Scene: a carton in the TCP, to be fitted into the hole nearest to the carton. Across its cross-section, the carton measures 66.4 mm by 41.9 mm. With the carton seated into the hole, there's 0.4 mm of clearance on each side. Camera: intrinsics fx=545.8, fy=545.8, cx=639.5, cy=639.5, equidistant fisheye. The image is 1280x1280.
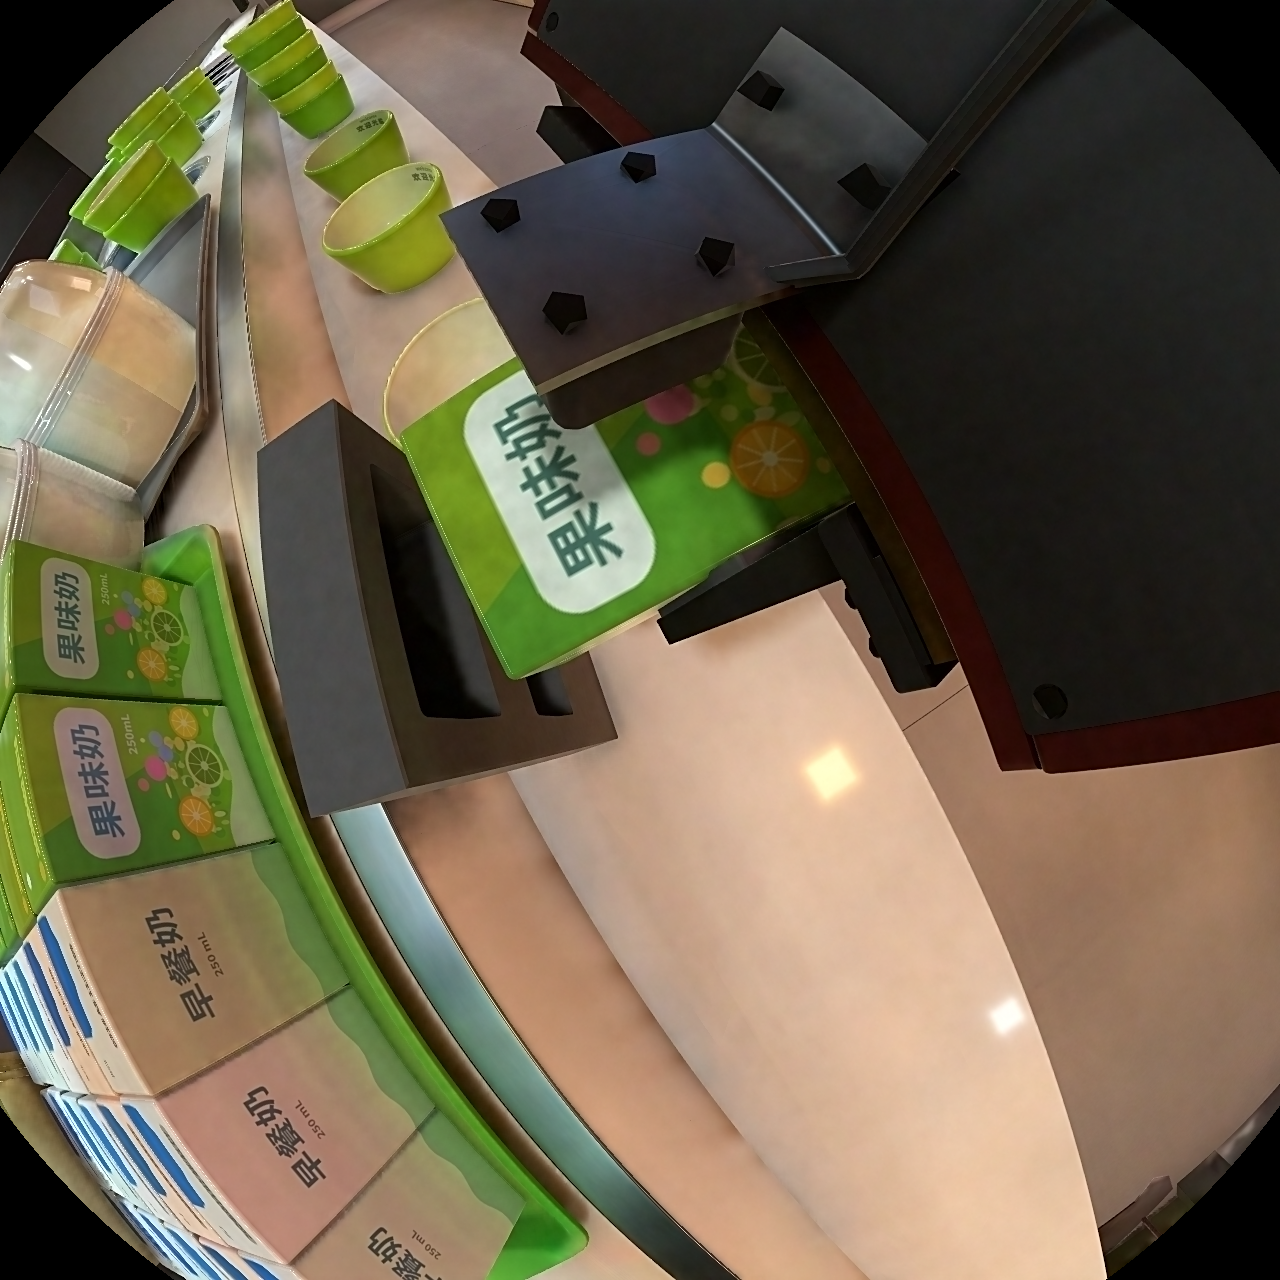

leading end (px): [481, 558]
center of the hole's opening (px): [435, 595]
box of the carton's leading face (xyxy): [394, 434, 560, 683]
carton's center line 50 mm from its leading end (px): [656, 458]
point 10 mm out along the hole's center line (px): [467, 580]
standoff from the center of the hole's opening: 15.9 mm
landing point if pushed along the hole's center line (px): [430, 582]
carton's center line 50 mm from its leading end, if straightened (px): [666, 480]

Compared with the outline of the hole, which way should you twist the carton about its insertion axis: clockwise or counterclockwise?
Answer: Twist it clockwise.

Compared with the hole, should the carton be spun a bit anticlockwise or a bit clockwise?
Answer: clockwise

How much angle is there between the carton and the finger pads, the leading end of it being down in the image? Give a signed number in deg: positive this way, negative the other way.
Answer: -0.5
